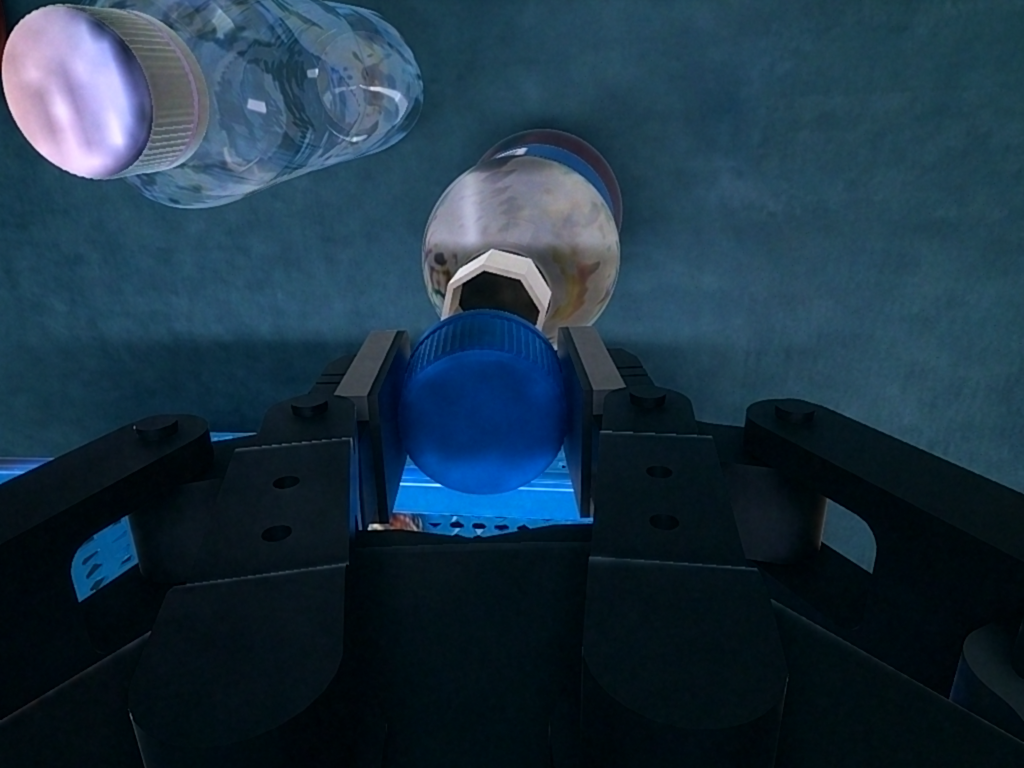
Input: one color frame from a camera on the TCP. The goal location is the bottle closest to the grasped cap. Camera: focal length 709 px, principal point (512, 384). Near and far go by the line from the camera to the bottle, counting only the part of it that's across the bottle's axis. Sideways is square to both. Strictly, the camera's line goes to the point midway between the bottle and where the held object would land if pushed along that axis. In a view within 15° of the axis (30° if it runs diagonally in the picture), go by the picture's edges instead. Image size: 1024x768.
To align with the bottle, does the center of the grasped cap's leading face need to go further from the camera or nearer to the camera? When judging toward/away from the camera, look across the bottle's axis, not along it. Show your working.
Leading end at (484, 382), bottle at (492, 317)
Gap along the axis ≈ 30.3 mm
Pushed straight on, it lands at (505, 331)
Its miss has a component of 8.6 px further from the camera
Scale that way ≈ 4.02 px/mm
Offset = 8.6 / 4.02 = 2.1 mm
Answer: nearer

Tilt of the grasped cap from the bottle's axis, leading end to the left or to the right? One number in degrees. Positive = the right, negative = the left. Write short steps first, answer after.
Leading end at (484, 382)
10 mm back along its center line: (483, 406)
If it were straight, that would be at (475, 404)
The difference has a component of 7.9 px to the right
At about 5.48 px/mm, that's 7.9 / 5.48 = 1.4 mm
Its tail end leans asin(1.4 / 10) = 8° that way, so its leading end points to the left
Answer: -8

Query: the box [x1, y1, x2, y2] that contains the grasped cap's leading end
[405, 308, 562, 450]

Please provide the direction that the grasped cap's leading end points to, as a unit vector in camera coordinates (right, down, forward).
[-0.02, -0.43, 0.90]
